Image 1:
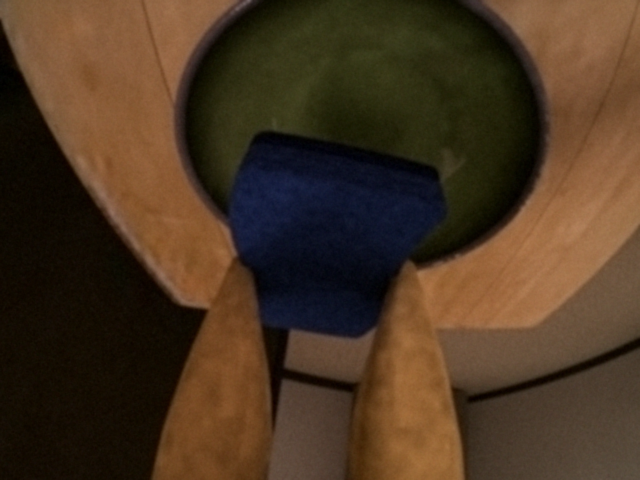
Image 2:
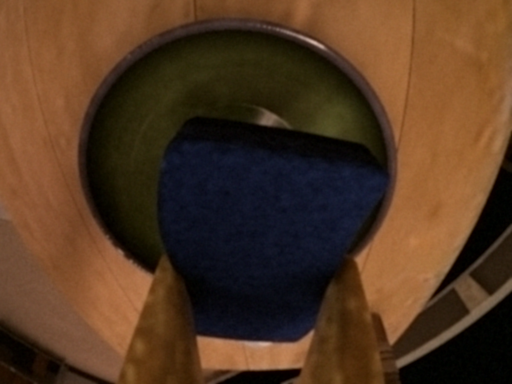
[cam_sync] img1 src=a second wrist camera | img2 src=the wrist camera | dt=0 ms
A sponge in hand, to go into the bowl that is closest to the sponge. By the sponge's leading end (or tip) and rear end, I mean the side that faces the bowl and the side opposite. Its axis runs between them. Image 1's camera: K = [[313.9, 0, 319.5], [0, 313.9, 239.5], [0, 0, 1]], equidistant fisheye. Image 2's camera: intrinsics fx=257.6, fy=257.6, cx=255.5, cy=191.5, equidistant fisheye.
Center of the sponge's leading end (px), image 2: (257, 247)

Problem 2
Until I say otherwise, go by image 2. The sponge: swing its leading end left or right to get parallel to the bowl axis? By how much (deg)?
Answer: 0°

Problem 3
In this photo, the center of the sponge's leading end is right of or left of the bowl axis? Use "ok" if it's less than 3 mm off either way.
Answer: Right

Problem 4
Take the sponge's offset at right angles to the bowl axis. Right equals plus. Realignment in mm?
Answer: -15 mm
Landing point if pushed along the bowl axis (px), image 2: (257, 195)

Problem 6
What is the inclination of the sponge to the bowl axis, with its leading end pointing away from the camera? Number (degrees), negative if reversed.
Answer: -1
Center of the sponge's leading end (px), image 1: (324, 244)
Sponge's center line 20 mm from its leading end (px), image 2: (257, 283)
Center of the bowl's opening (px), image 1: (361, 174)
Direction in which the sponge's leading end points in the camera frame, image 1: [0.11, -0.78, 0.61]
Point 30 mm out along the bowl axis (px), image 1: (360, 216)

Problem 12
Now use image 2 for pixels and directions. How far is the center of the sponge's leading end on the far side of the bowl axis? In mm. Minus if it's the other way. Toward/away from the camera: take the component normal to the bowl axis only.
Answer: -10
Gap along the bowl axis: 42 mm
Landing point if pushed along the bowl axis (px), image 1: (331, 183)
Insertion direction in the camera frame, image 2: [0.00, -0.55, 0.84]
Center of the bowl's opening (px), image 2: (231, 207)
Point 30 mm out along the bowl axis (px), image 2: (226, 242)
